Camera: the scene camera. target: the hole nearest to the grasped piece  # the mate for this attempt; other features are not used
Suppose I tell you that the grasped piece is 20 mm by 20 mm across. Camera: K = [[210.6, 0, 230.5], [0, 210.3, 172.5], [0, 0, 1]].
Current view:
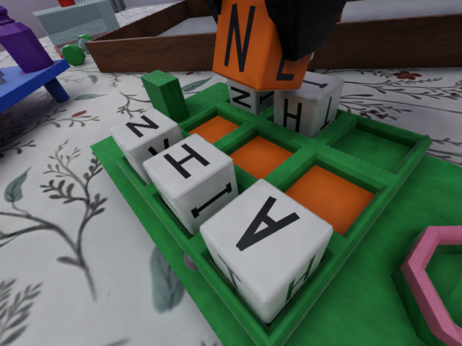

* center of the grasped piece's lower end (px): (256, 81)
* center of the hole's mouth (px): (258, 148)
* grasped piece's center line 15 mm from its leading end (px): (269, 21)
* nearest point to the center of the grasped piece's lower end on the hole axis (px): (255, 81)
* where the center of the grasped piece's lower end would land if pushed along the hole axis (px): (259, 148)
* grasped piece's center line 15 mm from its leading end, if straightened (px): (253, 22)

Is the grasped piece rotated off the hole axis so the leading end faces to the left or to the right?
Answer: left

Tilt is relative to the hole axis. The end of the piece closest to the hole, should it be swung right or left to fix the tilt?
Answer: It should be swung right.

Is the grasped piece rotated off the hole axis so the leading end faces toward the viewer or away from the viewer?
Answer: toward
